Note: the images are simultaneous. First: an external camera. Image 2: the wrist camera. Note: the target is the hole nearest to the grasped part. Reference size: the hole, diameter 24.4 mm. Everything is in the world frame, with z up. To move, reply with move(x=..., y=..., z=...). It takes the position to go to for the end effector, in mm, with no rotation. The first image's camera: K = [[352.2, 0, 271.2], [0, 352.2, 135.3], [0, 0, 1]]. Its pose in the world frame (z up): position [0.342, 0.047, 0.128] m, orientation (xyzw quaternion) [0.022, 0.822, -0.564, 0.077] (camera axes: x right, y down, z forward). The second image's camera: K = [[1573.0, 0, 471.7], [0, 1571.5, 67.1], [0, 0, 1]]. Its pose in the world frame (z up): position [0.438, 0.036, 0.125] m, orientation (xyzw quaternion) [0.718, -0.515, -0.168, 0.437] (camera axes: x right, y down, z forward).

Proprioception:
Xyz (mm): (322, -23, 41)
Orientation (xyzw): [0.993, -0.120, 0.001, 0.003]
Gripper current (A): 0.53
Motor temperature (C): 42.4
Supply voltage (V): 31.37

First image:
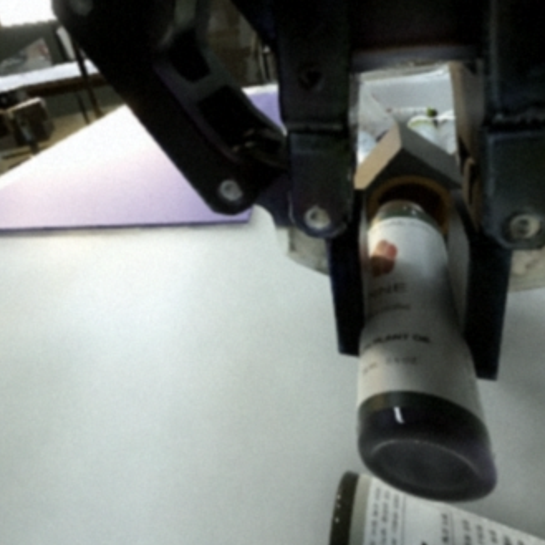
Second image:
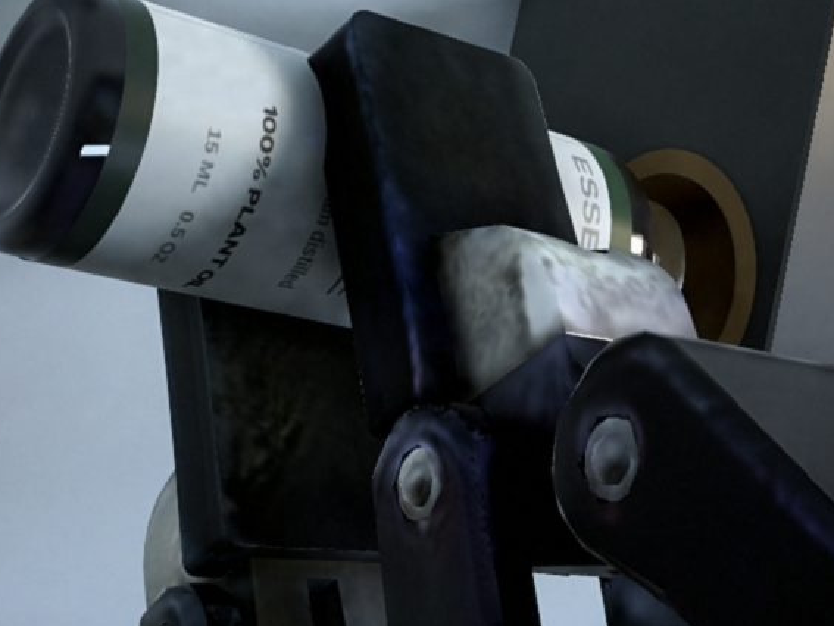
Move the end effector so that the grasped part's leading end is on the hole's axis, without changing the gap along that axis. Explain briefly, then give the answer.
Now at (322, -23, 41)
Move by (-4, 1, -2)
x: 322 - 4 = 318
y: -23 + 1 = -22
z: 41 - 2 = 39
=> move(x=318, y=-22, z=39)

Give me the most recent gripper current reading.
0.53 A
